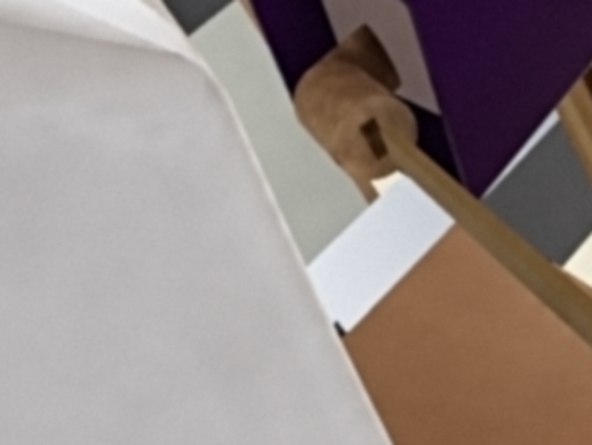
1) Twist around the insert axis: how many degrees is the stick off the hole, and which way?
8°, clockwise

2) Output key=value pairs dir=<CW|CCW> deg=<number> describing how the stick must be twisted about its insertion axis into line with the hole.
dir=CCW deg=8

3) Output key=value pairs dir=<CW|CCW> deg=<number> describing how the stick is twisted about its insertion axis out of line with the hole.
dir=CW deg=8

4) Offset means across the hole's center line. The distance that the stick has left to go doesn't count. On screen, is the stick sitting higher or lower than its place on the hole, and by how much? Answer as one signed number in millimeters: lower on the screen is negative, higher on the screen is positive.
+2.9 mm
